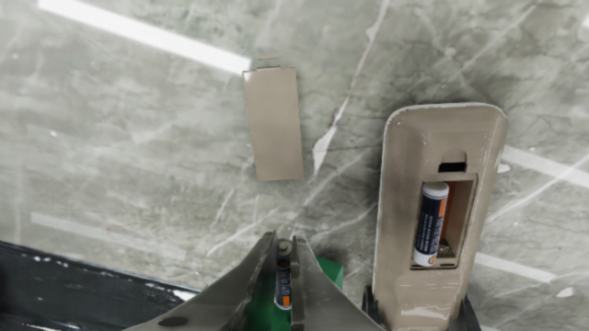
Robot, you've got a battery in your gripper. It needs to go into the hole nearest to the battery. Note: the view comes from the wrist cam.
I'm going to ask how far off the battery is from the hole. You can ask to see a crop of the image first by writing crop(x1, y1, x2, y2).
crop(210, 181, 360, 331)
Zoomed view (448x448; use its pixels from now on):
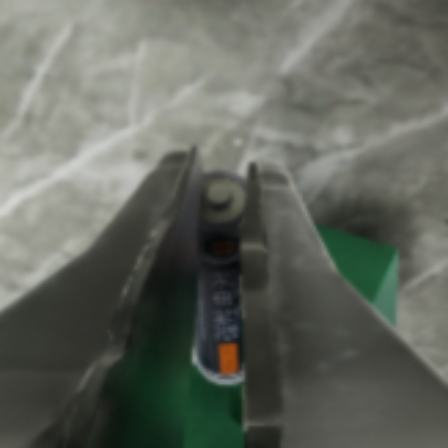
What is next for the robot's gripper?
Swing the battery's back end 12° further from the camera, pivoting on its leading end. Shift the battery 5 mm to the right and 7 mm nearer to the camera. Then guide it straight in.
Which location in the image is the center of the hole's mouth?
(261, 400)
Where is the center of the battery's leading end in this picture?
(227, 355)
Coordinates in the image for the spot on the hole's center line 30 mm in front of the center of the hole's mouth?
(252, 260)
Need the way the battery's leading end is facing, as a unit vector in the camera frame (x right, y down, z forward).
[0.01, 0.75, 0.66]
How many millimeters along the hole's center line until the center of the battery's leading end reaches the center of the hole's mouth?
2 mm
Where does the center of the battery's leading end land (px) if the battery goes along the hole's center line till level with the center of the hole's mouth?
(228, 364)
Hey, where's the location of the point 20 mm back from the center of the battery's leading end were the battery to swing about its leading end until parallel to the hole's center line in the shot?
(219, 265)
